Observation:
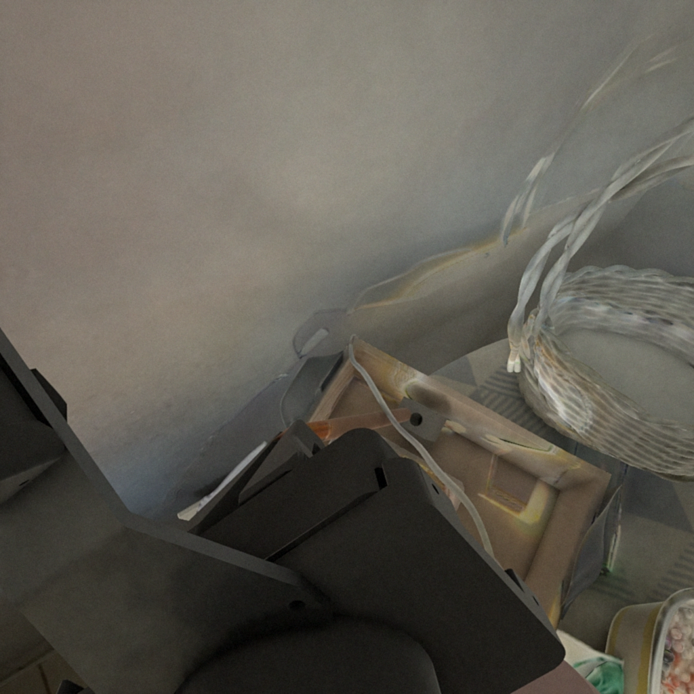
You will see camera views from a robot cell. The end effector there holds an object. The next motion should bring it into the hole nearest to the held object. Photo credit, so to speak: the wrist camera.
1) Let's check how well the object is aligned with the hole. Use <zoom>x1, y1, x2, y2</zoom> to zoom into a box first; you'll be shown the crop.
<zoom>380, 360, 480, 460</zoom>
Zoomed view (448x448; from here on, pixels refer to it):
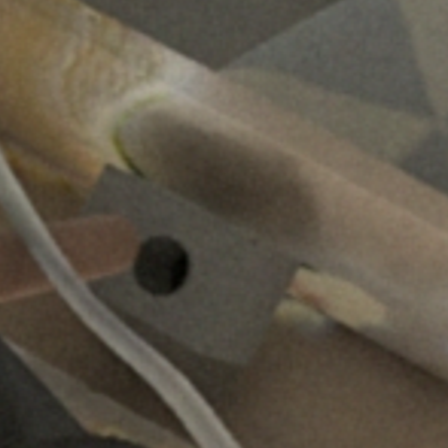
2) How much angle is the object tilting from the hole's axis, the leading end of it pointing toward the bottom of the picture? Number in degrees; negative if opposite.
-8
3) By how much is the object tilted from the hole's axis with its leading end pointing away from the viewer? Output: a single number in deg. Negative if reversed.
+10
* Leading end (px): (111, 243)
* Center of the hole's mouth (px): (160, 265)
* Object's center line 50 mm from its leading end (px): (9, 263)
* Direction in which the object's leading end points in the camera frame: [0.39, 0.07, 0.92]
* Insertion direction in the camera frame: [0.49, 0.25, 0.83]
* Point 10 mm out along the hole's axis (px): (138, 258)
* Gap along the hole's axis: 30.3 mm
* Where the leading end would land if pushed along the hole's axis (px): (179, 267)
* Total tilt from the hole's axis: 13°
